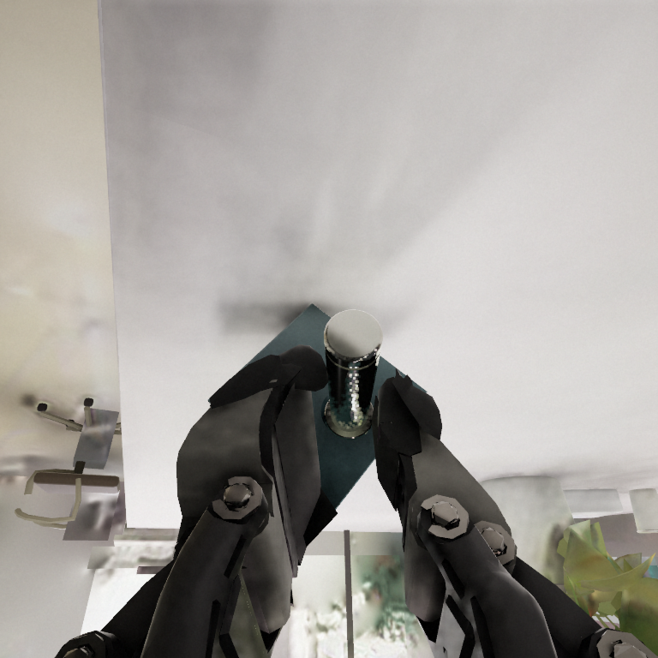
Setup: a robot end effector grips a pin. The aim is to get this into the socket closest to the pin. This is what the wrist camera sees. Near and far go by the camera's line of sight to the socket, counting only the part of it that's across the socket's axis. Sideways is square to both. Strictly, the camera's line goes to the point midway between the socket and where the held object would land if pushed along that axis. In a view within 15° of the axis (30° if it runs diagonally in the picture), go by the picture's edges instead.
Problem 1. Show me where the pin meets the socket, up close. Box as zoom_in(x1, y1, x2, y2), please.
zoom_in(240, 310, 460, 530)
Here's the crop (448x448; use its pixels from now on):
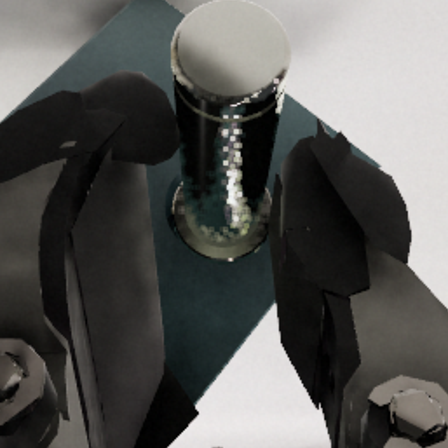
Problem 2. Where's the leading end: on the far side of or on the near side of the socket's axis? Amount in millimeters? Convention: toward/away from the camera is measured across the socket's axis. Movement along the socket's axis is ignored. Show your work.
Leading end at [222, 215], socket at [214, 206]
Gap along the axis ≈ 17.2 mm
Pushed straight in, it lands at [211, 244]
Its miss has a component of 36.4 px to the near side
Scale that way ≈ 5.41 px/mm
Offset = 36.4 / 5.41 = 6.7 mm
Answer: 6.7 mm to the near side
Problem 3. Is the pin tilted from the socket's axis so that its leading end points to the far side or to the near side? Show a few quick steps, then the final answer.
If it were straight, the pin would be seen about 19° from end-on
It's seen about 16° from end-on
Its tail end leans 19 - 16 = 3° to the near side, so its leading end points to the far side
Answer: Far side
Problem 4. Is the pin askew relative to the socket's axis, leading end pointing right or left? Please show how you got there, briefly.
Leading end at [222, 215]
50 mm back along its center line: [229, 82]
If it were straight, that would be at [275, 73]
The difference has a component of 39.8 px left
At about 9.44 px/mm, that's 39.8 / 9.44 = 4.2 mm
Its tail end leans asin(4.2 / 50) = 5° that way, so its leading end points right
Answer: Right
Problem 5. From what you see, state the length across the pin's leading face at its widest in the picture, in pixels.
99
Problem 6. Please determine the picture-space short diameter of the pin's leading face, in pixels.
96
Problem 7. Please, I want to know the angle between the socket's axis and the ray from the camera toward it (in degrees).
19
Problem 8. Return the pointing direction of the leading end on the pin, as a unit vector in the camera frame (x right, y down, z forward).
[0.03, 0.47, 0.88]
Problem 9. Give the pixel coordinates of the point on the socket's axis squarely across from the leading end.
[225, 173]
